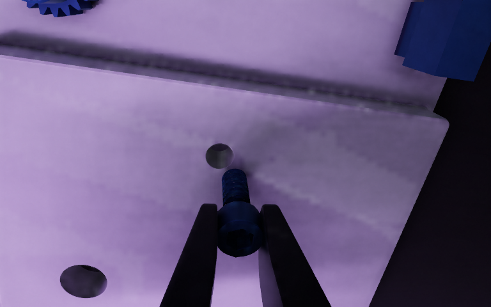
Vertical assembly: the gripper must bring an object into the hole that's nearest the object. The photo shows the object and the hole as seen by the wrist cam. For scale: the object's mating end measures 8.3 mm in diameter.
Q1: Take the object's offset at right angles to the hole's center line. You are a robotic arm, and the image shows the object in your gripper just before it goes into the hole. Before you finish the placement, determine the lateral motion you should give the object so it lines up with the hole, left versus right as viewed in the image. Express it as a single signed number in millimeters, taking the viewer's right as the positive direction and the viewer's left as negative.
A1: -4.1 mm
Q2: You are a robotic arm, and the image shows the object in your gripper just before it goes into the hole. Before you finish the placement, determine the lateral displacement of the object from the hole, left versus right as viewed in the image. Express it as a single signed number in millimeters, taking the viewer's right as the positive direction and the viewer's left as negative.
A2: +4.1 mm
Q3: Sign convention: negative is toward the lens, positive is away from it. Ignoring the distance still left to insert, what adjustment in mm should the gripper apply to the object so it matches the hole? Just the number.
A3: -7.6
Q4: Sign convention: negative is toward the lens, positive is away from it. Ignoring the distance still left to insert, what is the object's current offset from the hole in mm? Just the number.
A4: 7.6
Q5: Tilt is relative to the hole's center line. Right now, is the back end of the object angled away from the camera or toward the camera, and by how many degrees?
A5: Away from the camera, 4 degrees
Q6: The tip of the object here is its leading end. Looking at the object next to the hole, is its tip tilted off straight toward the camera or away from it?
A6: Its tip is tilted off toward the camera.
